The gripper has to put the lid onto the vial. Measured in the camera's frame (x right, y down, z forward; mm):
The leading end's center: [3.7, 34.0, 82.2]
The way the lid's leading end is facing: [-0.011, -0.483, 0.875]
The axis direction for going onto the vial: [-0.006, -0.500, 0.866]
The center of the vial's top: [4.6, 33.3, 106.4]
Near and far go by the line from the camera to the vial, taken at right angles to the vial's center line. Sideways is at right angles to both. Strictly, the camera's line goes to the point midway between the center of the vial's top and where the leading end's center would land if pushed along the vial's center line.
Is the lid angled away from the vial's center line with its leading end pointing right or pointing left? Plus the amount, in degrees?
0°
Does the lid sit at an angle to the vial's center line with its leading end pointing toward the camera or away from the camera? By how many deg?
1° away
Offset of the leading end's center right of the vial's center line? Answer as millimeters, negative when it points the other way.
-0.4
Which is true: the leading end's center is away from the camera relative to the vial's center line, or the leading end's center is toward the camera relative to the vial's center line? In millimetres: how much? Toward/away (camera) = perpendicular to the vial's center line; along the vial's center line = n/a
11.5 mm toward
